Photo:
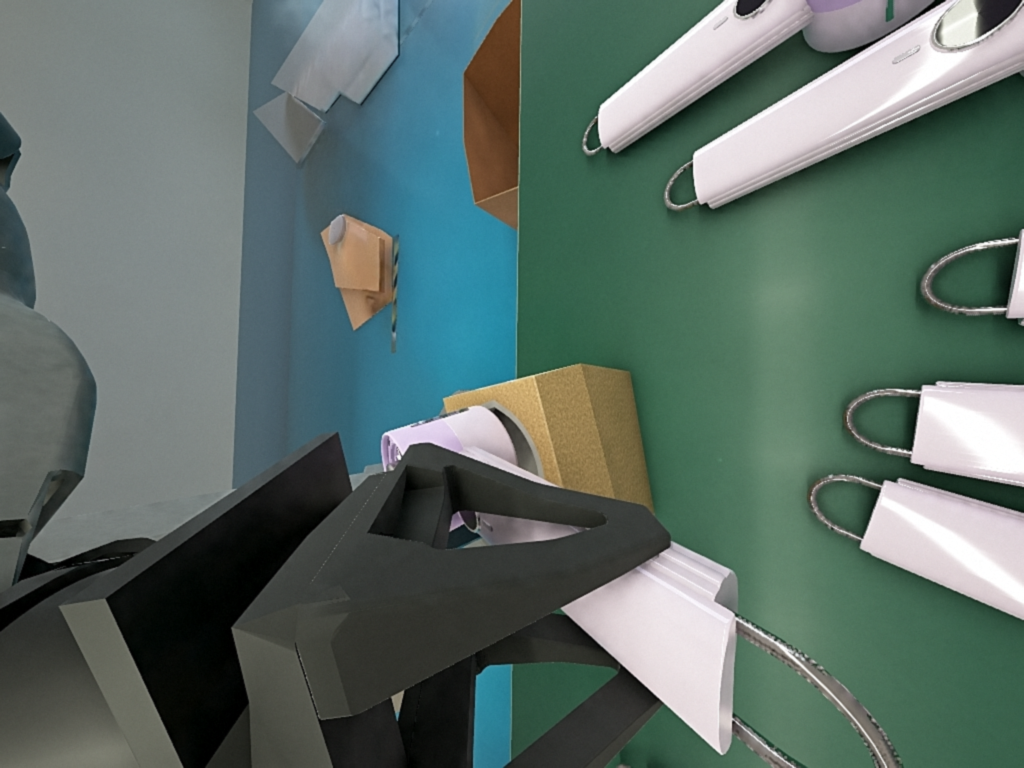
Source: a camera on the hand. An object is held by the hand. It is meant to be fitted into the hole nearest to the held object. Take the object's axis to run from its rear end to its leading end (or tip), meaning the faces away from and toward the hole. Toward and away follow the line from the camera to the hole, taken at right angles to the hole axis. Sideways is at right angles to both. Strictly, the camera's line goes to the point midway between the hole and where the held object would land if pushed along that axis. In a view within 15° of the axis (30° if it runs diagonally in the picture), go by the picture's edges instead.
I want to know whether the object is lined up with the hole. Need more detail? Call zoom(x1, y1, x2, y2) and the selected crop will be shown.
zoom(370, 330, 630, 590)
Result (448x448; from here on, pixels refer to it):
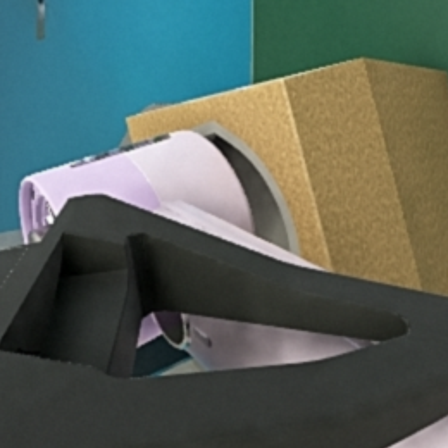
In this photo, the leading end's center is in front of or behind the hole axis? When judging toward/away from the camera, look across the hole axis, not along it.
behind
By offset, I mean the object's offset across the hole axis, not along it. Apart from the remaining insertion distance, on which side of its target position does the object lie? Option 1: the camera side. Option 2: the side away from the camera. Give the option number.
2
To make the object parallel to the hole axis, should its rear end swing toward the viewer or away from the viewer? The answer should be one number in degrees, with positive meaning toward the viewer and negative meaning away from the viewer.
2
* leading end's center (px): (205,209)
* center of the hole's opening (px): (226,223)
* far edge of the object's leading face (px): (174,224)
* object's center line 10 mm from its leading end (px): (183,218)
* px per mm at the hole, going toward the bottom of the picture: 2.7
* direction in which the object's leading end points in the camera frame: [0.78, -0.22, 0.58]
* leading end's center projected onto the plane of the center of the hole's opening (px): (214,205)
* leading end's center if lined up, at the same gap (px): (217,228)
